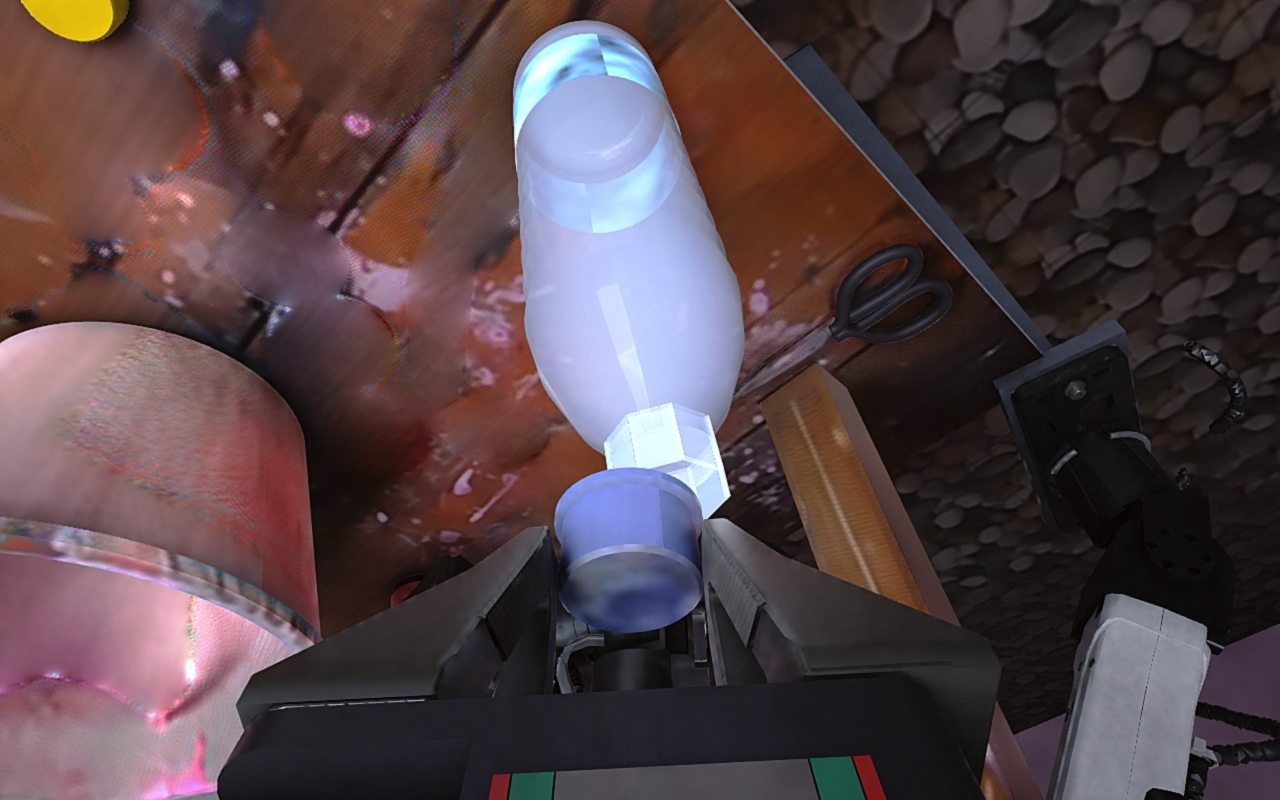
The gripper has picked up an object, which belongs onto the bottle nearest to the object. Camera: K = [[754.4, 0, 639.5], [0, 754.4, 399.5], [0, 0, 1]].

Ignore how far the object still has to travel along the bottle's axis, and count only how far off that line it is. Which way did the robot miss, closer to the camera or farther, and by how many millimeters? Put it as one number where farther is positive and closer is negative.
+1 mm

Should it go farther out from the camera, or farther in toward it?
Farther in toward the camera, 1 mm.

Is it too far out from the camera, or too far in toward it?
Too far out from the camera, 1 mm.

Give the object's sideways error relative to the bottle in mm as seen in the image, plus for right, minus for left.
-10 mm

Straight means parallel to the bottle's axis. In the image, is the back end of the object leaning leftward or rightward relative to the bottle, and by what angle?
Leftward, 5°

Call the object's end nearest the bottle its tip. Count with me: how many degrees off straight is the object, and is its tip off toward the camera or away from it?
5 degrees, away from the camera.

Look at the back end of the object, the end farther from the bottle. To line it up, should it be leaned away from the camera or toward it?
Away

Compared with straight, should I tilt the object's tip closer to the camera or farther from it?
Closer to the camera.
